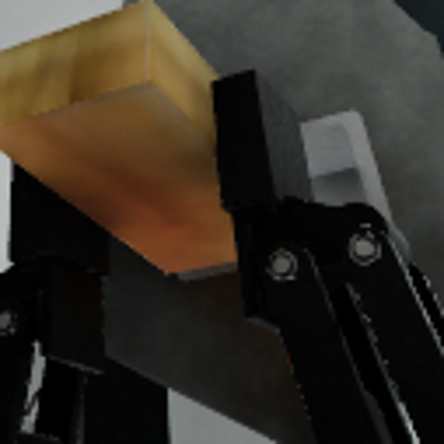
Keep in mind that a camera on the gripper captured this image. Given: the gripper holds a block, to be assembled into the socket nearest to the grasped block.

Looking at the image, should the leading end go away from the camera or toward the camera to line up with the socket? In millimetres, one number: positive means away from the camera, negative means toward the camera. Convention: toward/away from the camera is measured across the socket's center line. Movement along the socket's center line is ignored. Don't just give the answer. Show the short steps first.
Leading end at (235, 224), socket at (267, 196)
Gap along the axis ≈ 3.4 mm
Pushed straight in, it lands at (241, 227)
Its miss has a component of 11.6 px away from the camera
Scale that way ≈ 5.27 px/mm
Offset = 11.6 / 5.27 = 2.2 mm
So: -2.2
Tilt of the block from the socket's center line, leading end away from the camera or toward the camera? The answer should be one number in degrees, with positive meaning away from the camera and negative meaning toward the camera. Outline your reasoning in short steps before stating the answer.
If it were straight, the block would be seen about 20° from end-on
It's seen about 32° from end-on
Its tail end leans 32 - 20 = 12° away from the camera, so its leading end points toward the camera
So: -12
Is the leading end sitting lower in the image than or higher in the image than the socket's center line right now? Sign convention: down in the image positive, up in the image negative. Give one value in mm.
+7.4
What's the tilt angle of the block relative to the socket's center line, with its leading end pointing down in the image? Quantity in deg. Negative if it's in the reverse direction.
+9
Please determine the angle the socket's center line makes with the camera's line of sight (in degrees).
19°
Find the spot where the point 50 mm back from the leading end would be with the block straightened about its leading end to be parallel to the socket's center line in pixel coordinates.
(118, 170)
